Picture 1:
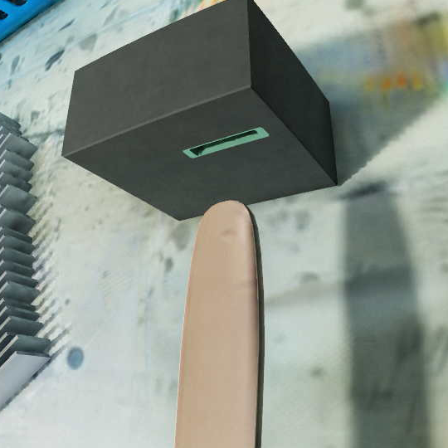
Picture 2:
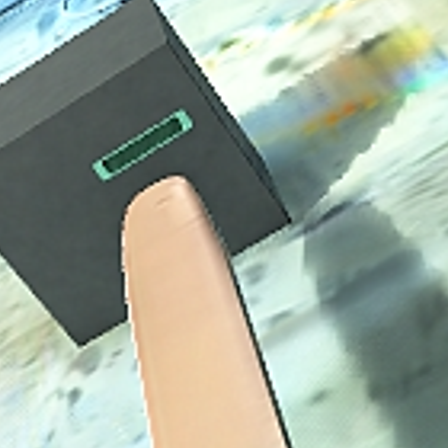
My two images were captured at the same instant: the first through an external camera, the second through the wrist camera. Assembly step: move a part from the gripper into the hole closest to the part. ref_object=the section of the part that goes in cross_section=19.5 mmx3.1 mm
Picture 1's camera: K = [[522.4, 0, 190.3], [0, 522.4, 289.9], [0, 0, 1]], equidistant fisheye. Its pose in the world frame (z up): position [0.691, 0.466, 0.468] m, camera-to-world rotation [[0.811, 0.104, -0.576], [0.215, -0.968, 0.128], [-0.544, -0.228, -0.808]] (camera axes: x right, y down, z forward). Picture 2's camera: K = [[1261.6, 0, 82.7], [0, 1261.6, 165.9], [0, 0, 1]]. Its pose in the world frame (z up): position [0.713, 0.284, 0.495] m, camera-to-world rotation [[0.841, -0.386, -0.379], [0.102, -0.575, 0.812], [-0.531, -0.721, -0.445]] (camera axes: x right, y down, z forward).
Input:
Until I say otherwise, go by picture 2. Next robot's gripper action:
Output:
Tilt the part's rear end 3.4° farther from the camera, pivoting on its leading end. Move the part 2.4 mm closer to the camera. Then slide it straight in.
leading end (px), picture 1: (227, 204)
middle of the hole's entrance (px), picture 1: (224, 143)
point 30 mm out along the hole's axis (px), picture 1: (224, 247)
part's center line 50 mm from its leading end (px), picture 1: (219, 399)
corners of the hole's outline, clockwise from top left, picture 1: (188, 149), (254, 129), (262, 137), (197, 156)
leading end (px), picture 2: (156, 190)
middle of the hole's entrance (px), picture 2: (142, 145)
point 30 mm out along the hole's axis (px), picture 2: (161, 211)
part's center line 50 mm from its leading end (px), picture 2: (187, 311)
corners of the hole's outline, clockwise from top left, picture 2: (100, 162), (176, 115), (185, 128), (110, 175)
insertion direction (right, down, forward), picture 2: [-0.09, -0.47, 0.88]
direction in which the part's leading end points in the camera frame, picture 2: [-0.06, -0.43, 0.90]
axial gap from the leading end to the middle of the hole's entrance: 17.0 mm
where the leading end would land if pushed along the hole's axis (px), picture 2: (145, 154)
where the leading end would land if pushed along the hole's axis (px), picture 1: (226, 147)
